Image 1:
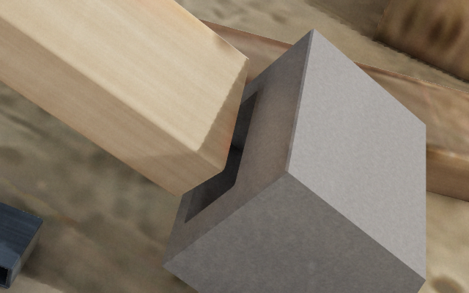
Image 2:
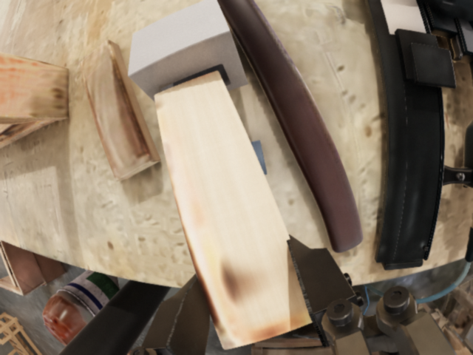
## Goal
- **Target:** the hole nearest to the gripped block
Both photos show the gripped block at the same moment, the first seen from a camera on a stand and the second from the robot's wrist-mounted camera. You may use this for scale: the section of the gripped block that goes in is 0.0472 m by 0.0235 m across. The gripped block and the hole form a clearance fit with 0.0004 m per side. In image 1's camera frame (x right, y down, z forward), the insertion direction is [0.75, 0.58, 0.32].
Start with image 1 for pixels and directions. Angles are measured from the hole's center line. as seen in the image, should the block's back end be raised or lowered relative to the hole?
it should be raised.
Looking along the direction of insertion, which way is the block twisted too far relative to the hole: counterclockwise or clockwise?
clockwise
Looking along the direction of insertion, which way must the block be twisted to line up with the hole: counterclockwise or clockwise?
counterclockwise
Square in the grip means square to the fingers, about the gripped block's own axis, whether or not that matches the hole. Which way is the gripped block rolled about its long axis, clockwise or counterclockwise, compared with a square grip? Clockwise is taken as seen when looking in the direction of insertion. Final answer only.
clockwise
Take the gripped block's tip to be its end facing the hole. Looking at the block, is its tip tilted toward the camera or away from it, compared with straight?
away
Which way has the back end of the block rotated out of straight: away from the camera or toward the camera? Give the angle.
Toward the camera, 7°
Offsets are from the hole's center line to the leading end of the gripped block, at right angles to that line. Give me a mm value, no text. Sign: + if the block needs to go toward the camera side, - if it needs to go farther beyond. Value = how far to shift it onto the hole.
2.0
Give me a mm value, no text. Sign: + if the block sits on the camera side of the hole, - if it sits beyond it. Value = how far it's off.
-2.0
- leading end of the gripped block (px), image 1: (215, 127)
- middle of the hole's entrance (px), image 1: (222, 154)
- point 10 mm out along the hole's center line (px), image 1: (198, 136)
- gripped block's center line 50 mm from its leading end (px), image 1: (88, 35)
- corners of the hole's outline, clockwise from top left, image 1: (212, 128), (258, 89), (234, 185), (183, 225)
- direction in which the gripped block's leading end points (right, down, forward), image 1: [0.74, 0.53, 0.42]
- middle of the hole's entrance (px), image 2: (196, 85)
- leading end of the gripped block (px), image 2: (189, 92)
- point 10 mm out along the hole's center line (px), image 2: (198, 95)
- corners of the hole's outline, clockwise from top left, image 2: (160, 89), (222, 63), (231, 84), (175, 105)
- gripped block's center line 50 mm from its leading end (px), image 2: (207, 148)
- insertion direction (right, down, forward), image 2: [-0.23, -0.92, 0.30]
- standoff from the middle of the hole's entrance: 6.6 mm
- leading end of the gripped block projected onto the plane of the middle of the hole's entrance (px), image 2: (188, 85)
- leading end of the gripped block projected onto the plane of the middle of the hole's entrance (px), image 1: (231, 139)
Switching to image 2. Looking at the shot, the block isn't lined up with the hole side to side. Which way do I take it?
Right
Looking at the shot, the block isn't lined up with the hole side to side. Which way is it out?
Left
